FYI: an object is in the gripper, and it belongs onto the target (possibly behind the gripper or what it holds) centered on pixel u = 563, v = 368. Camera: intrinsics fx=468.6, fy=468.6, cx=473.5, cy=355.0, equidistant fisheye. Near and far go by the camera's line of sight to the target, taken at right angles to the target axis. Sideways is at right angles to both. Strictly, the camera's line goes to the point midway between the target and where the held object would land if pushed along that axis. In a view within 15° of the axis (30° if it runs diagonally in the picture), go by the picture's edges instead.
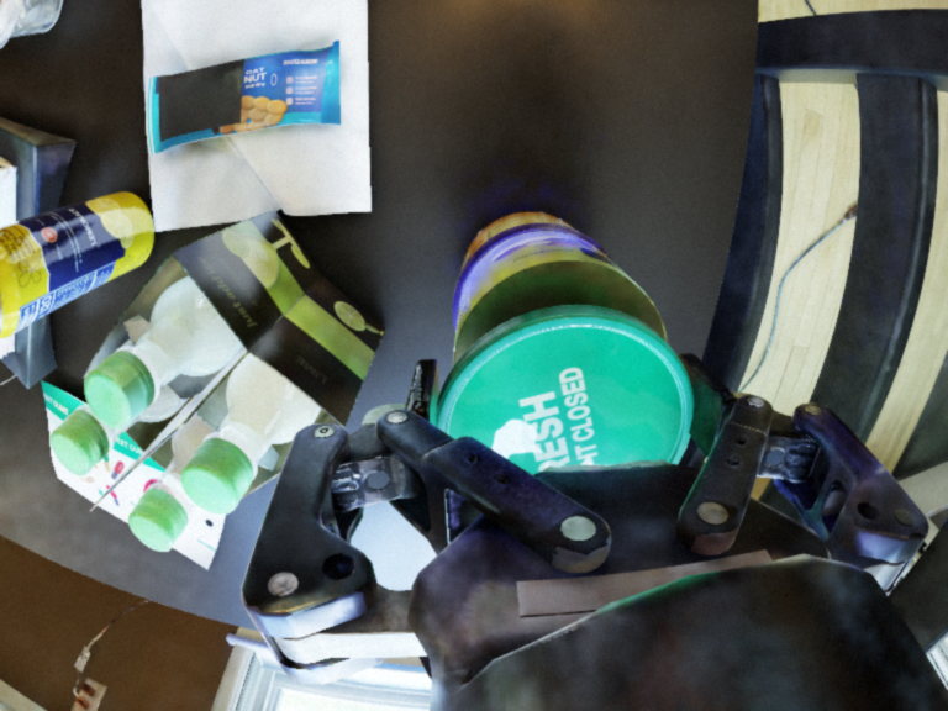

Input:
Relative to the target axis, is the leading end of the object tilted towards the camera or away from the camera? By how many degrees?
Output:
0°
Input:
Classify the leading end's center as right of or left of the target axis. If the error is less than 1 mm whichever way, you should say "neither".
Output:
left
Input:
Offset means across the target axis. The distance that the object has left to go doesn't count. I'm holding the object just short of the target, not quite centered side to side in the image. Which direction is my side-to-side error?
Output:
Leftward.
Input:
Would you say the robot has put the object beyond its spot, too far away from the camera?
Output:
Yes
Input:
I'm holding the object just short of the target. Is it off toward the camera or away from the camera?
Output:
It's off away from the camera.
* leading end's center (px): x=566, y=429
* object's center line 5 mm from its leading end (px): x=568, y=437
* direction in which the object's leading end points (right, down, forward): [0.00, -0.43, 0.90]
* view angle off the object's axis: 36°
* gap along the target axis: 27.1 mm
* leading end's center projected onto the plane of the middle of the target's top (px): x=554, y=389
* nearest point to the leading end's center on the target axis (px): x=576, y=405
